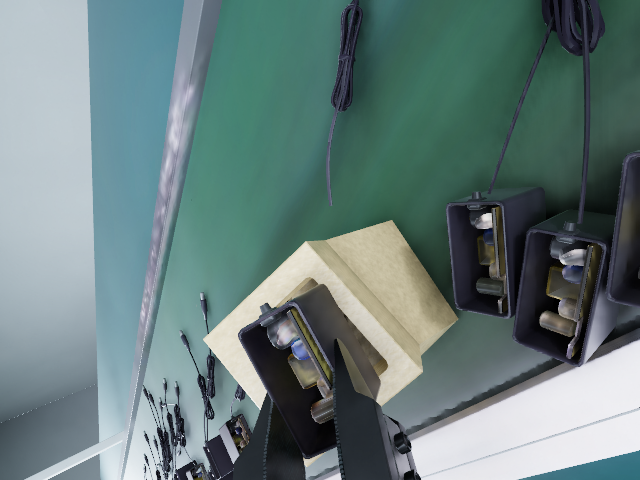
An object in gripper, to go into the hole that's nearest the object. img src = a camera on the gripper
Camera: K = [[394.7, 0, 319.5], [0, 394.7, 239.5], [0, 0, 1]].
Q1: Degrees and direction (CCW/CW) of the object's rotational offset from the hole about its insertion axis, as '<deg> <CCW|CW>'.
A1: 12 CW

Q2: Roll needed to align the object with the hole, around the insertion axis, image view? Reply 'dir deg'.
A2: ccw 12

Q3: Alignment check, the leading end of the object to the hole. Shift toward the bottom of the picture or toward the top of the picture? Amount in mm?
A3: Up, 1.8 mm

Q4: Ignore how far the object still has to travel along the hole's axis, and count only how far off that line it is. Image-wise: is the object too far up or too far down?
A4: Too far down

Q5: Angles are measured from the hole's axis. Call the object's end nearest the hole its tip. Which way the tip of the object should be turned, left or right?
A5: It should be turned to the left.

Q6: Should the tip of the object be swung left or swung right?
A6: It should be swung left.

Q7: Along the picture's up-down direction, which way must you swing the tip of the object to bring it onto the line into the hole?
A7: Downward

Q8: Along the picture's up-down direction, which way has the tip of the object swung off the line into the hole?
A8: Upward
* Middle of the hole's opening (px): [325, 340]
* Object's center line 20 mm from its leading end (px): [315, 360]
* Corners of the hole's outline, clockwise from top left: [264, 316], [309, 274], [391, 366], [342, 407]
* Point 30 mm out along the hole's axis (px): [309, 361]
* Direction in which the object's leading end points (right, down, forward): [0.27, -0.04, 0.96]
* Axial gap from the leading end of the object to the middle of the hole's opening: 1.3 mm
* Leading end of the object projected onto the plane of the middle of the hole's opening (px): [328, 344]
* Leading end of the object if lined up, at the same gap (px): [325, 341]
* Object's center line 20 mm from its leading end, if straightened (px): [318, 359]
